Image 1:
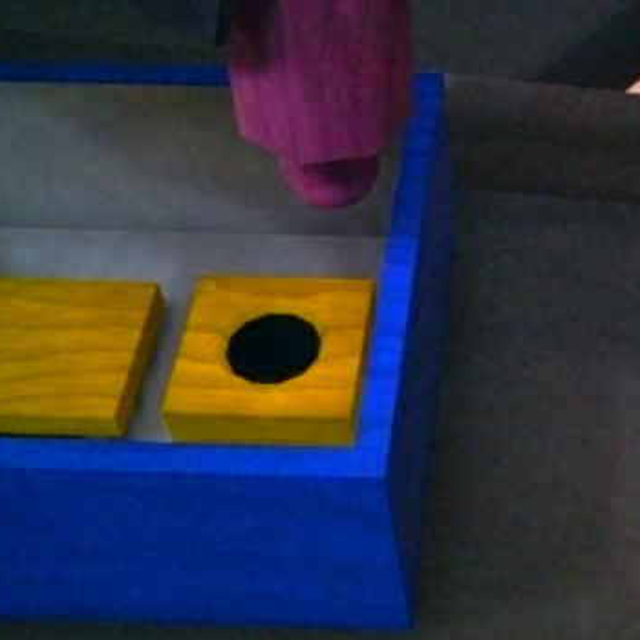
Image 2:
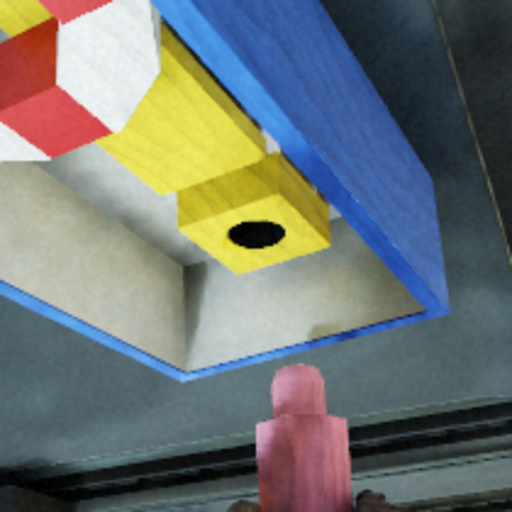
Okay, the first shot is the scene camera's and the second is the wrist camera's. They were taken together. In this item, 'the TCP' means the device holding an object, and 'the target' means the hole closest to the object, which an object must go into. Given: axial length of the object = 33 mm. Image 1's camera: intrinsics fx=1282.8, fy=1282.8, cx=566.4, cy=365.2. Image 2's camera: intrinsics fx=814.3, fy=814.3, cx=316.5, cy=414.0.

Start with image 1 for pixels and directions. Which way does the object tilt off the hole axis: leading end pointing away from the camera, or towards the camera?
away
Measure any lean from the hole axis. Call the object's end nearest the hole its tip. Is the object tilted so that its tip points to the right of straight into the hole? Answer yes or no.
no
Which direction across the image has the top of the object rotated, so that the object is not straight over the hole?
Right
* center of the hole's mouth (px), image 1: (272, 342)
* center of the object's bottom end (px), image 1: (333, 184)
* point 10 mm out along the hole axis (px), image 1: (257, 285)
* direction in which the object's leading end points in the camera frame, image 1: [-0.06, 0.61, 0.79]
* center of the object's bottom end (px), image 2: (296, 370)
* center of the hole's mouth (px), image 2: (256, 238)
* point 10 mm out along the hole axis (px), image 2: (259, 285)
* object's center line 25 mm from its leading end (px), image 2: (305, 497)
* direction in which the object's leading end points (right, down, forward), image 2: [-0.07, -0.97, 0.25]
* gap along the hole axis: 24 mm
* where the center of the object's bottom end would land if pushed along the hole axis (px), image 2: (288, 258)
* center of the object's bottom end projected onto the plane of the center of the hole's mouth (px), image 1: (359, 335)
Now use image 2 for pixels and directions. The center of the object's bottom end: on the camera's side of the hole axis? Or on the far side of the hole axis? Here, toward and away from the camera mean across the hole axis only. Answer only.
far side
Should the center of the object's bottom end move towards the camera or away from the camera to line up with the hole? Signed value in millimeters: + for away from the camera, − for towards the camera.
-9
